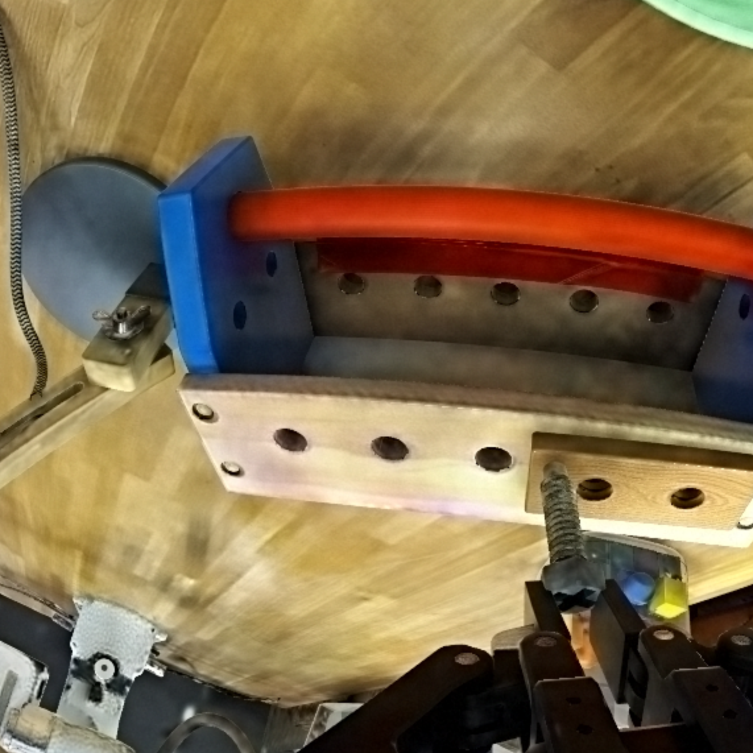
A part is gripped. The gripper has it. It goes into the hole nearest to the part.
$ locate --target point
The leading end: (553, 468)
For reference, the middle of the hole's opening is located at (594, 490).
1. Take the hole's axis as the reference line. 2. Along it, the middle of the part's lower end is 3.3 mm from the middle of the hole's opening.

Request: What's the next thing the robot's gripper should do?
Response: Tilt the part's back end 8 deg left, pivoting on its leading end. Move the part 0.0147 m right and 0.0170 m away from the camera. Then push it straight in.
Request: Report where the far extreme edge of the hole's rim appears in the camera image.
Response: (594, 500)
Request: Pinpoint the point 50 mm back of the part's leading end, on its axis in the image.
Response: (573, 598)
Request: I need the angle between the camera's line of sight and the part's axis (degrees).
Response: 50 deg
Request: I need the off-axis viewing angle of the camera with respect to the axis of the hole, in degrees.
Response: 54 deg
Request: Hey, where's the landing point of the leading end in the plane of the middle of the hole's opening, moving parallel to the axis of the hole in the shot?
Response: (554, 461)
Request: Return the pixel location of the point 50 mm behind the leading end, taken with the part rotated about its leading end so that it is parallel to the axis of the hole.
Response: (548, 601)
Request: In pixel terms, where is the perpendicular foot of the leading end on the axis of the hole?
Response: (594, 497)
